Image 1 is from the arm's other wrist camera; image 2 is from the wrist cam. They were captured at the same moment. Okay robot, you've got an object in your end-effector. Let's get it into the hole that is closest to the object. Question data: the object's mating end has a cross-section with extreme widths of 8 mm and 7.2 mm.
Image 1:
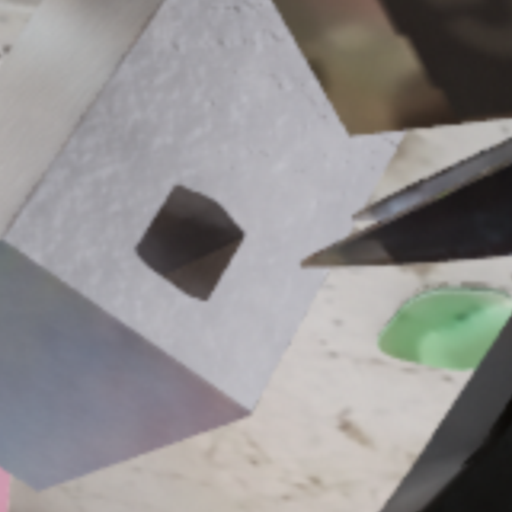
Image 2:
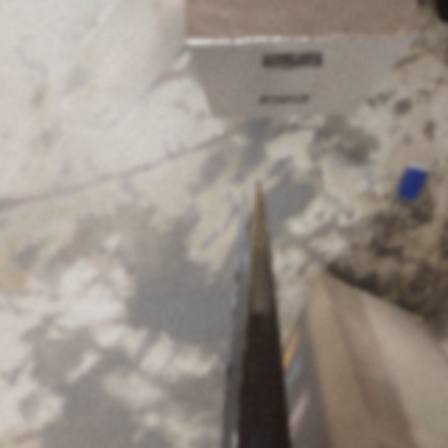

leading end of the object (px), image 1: [329, 240]
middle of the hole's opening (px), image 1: [192, 240]
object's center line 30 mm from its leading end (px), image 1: [479, 203]
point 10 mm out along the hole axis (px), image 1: [238, 217]
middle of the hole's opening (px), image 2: [294, 60]
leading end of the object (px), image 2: [251, 185]
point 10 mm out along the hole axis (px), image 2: [296, 129]
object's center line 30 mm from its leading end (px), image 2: [254, 400]
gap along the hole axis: 1.78 cm
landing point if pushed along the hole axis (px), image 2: [248, 62]
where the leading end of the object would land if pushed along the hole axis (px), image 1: [242, 279]
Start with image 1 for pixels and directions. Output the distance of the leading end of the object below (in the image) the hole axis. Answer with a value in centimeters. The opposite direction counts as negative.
0.58
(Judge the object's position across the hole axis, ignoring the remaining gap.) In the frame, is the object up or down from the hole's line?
It's down from the line in the frame.
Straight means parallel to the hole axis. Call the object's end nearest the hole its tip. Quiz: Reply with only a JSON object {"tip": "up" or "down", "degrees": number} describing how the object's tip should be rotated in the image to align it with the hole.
{"tip": "down", "degrees": 4}
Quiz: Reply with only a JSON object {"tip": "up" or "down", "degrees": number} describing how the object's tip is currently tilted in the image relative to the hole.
{"tip": "up", "degrees": 4}
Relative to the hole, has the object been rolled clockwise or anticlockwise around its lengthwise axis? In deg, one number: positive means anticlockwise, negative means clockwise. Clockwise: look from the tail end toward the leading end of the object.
-16
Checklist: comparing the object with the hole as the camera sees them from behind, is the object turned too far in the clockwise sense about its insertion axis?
Yes
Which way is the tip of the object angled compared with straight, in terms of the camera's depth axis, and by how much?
Away from the camera, 7°
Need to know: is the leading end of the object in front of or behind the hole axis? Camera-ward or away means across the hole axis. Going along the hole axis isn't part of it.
behind
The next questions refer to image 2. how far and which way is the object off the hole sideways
6.6 mm left
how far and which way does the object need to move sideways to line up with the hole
6.6 mm right
